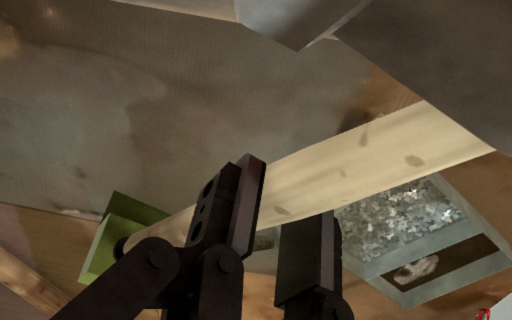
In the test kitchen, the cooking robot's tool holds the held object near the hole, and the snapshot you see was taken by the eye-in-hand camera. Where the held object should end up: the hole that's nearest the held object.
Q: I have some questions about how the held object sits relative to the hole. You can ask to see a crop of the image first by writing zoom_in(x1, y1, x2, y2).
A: zoom_in(80, 210, 180, 310)
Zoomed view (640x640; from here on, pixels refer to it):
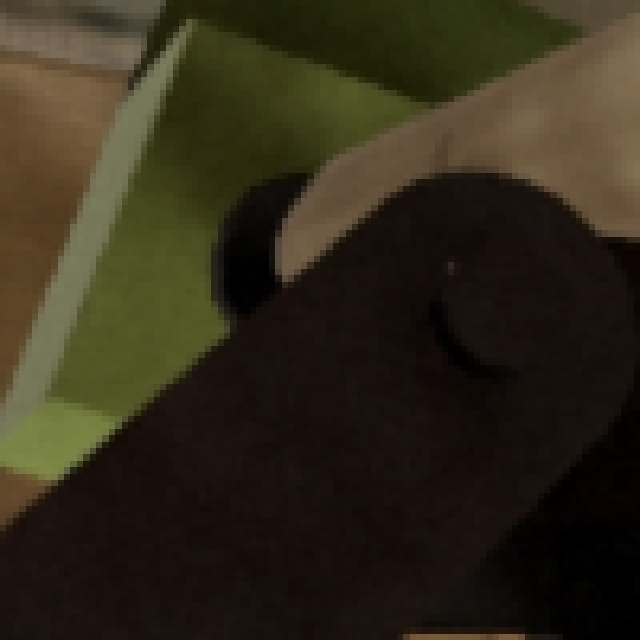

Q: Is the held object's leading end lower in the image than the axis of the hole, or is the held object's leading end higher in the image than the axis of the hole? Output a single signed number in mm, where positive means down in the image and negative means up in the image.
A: -1.8

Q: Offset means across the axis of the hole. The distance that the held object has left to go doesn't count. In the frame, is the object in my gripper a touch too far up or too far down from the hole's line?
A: up

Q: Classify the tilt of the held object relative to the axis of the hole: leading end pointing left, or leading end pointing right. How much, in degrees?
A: Right, 0.2 deg

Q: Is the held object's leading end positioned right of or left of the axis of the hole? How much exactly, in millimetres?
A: Right, 1.3 mm

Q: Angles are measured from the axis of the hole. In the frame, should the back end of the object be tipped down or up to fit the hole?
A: up

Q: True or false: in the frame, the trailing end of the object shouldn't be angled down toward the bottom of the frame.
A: True

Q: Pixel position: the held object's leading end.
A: (349, 256)

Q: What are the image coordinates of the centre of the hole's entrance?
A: (330, 275)

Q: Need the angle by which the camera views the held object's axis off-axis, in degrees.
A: 15.0 deg

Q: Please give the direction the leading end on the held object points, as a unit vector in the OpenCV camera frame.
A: [-0.47, 0.26, 0.84]

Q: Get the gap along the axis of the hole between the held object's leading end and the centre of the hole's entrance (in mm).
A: 2.0 mm

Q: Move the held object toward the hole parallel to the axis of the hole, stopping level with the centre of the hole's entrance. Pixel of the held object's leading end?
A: (344, 260)

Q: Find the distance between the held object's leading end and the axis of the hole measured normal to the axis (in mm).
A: 2.3 mm
